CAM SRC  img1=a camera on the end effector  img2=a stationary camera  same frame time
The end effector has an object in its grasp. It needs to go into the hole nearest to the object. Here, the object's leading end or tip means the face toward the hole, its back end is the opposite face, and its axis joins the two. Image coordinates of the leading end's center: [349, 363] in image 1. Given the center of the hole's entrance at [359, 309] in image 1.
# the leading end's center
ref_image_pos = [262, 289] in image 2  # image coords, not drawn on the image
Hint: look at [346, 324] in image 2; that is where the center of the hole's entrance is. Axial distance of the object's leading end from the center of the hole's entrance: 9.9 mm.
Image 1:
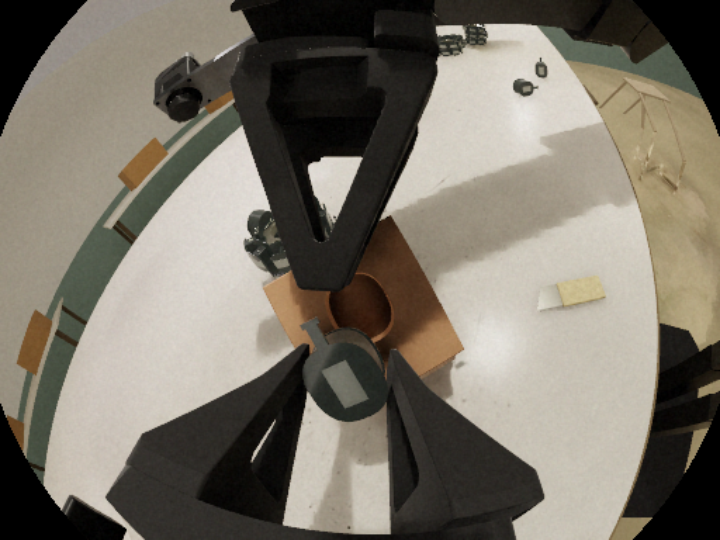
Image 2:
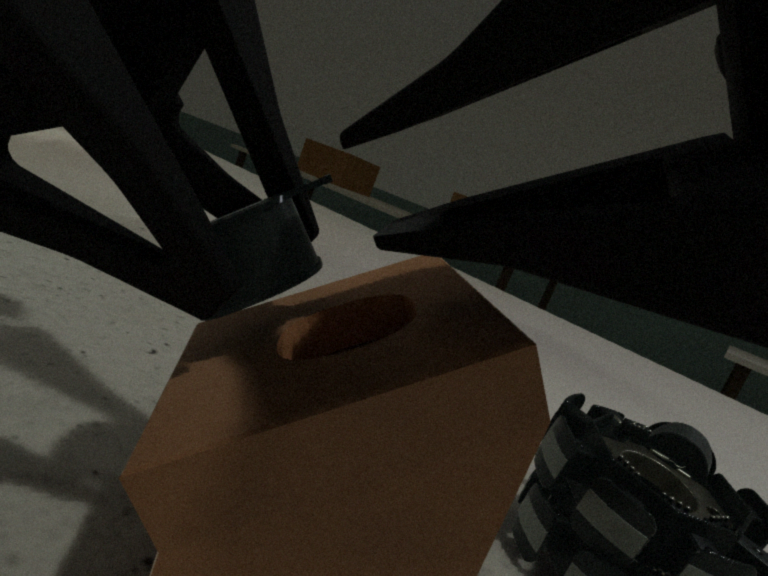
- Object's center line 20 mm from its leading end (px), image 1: [345, 385]
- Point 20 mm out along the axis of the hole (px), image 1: [358, 314]
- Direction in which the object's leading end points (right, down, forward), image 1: [0.03, -0.06, 1.00]
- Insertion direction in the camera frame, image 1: [0.02, 0.07, 1.00]
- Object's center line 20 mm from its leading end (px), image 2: [227, 216]
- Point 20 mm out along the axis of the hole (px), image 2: [321, 244]
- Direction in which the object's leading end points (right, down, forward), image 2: [0.36, 0.89, 0.27]
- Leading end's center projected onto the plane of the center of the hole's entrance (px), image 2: [275, 324]
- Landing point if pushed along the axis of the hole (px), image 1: [350, 357]
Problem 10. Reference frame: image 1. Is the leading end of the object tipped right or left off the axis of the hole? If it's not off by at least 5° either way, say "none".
none
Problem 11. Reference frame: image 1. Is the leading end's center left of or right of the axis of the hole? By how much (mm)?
Left, 4.3 mm
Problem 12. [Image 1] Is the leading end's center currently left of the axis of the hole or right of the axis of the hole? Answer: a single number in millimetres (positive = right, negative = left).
-4.3
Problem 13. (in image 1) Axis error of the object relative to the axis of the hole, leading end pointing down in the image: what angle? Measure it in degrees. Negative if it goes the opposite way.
-7
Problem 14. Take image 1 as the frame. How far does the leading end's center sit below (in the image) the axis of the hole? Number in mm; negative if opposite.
23.0
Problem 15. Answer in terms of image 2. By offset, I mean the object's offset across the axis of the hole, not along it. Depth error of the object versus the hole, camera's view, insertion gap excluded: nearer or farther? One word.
farther
